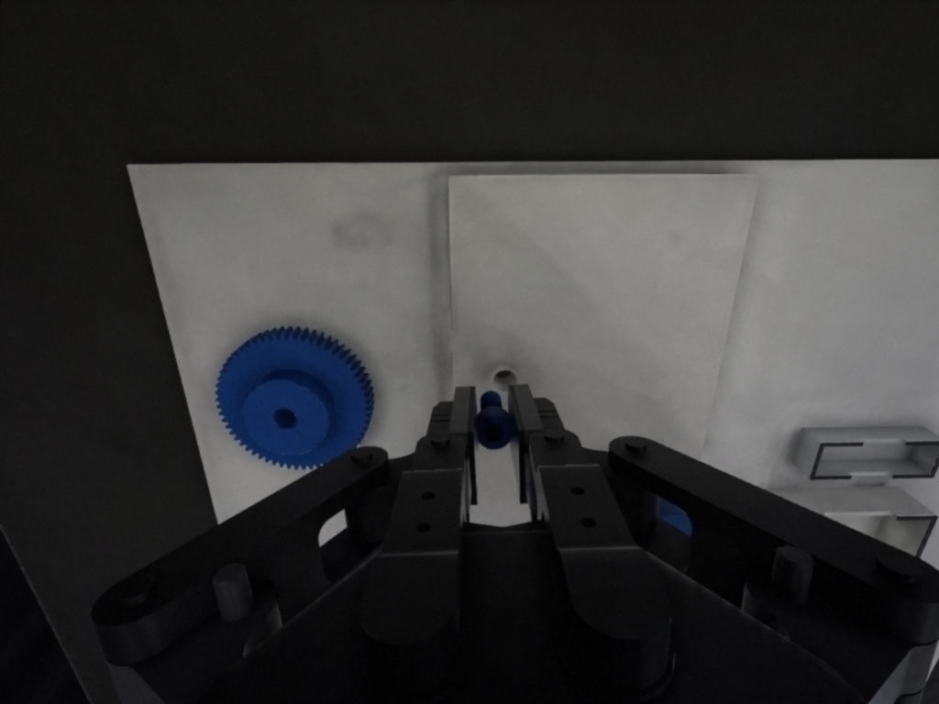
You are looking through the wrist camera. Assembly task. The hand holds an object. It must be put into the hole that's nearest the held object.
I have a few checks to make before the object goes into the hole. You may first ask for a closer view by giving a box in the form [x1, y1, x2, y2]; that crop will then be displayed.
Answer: [420, 320, 550, 450]
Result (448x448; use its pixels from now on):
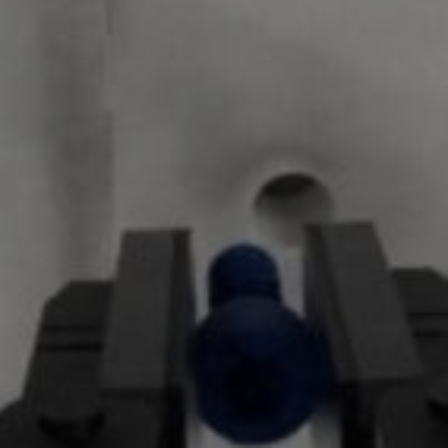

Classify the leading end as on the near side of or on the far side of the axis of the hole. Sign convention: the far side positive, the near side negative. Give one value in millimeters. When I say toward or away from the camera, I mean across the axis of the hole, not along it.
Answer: 1.9

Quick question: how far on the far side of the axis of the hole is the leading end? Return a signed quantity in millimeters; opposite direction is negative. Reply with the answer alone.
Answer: 1.9

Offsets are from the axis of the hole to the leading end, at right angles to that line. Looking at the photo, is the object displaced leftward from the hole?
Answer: Yes

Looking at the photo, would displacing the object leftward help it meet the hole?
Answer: No

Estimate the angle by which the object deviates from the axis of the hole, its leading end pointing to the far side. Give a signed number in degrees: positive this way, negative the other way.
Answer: 5

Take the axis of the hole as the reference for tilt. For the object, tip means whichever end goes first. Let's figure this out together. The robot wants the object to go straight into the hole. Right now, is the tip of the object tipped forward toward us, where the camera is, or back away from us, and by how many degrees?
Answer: Back away from us, 5 degrees.

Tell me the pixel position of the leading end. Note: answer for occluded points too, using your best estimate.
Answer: (242, 276)

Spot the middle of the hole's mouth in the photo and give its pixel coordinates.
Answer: (292, 211)

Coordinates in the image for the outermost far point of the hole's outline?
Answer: (298, 247)

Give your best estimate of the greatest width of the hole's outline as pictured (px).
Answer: 80

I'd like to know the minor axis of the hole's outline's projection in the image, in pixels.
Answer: 72

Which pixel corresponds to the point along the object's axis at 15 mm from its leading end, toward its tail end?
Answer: (249, 336)

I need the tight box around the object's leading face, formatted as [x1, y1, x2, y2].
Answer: [206, 242, 279, 310]

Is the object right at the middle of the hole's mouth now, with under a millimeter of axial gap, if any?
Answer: no

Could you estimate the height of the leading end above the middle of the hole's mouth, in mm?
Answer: 10.0

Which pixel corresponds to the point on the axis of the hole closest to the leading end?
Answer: (300, 251)

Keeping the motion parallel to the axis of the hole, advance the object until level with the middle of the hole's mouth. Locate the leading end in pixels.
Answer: (237, 235)
